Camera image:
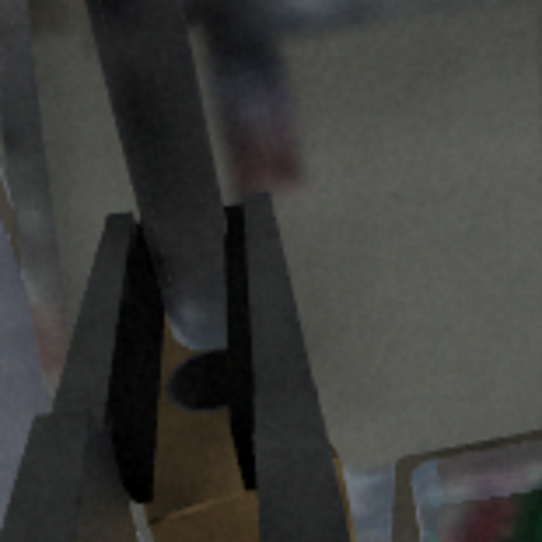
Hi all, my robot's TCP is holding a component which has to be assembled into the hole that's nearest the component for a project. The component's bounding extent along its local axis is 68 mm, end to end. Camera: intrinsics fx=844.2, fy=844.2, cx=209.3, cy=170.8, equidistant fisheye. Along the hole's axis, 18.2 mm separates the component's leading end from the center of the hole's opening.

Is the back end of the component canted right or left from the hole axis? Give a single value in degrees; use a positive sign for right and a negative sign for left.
1
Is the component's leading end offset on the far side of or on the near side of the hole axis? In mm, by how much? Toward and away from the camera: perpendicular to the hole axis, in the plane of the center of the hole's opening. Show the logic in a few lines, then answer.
Leading end at (209, 328), hole at (215, 378)
Gap along the axis ≈ 18.2 mm
Pushed straight in, it lands at (232, 413)
Its miss has a component of 37.9 px to the near side
Scale that way ≈ 3.68 px/mm
Offset = 37.9 / 3.68 = 10.3 mm
So: near side, 10.3 mm
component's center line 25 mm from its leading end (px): (177, 194)
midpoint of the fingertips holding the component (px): (195, 242)
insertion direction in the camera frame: [0.22, 0.88, 0.42]
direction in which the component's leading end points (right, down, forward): [0.18, 0.85, 0.50]
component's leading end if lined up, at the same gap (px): (191, 296)
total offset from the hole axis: 10.4 mm
